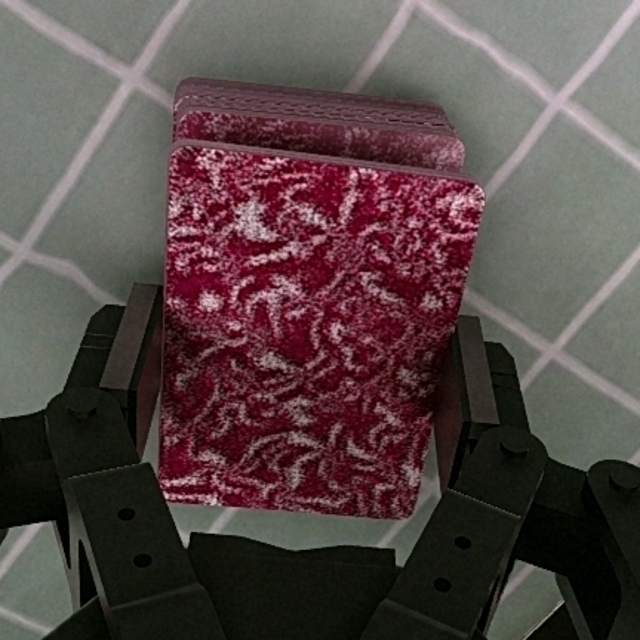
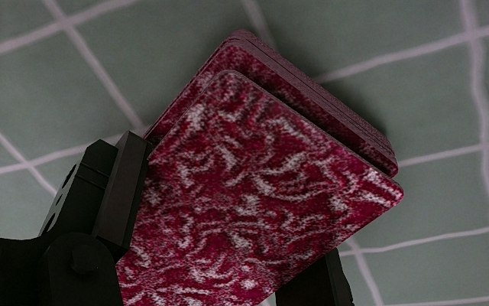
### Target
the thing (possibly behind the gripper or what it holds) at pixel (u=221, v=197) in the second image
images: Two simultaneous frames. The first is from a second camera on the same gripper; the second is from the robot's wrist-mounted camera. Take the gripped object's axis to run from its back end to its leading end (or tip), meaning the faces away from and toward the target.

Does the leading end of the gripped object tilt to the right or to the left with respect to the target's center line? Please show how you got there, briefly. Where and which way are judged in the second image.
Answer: Leading end at (215, 233)
10 mm back along its center line: (214, 261)
If it were straight, that would be at (209, 263)
The difference has a component of 4.5 px to the right
At about 3.83 px/mm, that's 4.5 / 3.83 = 1.2 mm
Its back end leans asin(1.2 / 10) = 7° that way, so its leading end points to the left
Answer: Left

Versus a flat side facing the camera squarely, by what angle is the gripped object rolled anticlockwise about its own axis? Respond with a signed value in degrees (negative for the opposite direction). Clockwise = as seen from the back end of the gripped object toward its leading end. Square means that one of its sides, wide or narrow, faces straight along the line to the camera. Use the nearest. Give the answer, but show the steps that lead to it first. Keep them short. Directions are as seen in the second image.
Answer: Across its leading end, its midline runs from (122, 186) to (293, 272)
Square to the camera, that would run from (109, 231) to (318, 235)
So it's rolled about 35° clockwise
Answer: -35

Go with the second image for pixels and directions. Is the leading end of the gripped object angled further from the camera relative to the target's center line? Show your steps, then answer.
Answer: If it were straight, the gripped object would be seen about 52° from end-on
It's seen about 47° from end-on
Its back end leans 52 - 47 = 5° nearer to the camera, so its leading end points further from the camera
Answer: Yes
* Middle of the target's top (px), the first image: (303, 316)
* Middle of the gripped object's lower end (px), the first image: (304, 345)
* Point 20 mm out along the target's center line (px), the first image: (306, 361)
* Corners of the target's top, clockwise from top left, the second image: (231, 36), (406, 167), (216, 293), (73, 221)
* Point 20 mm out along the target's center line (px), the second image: (211, 252)
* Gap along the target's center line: 13.4 mm
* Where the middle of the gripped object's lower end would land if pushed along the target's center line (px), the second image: (222, 197)
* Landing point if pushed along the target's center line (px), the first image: (302, 316)
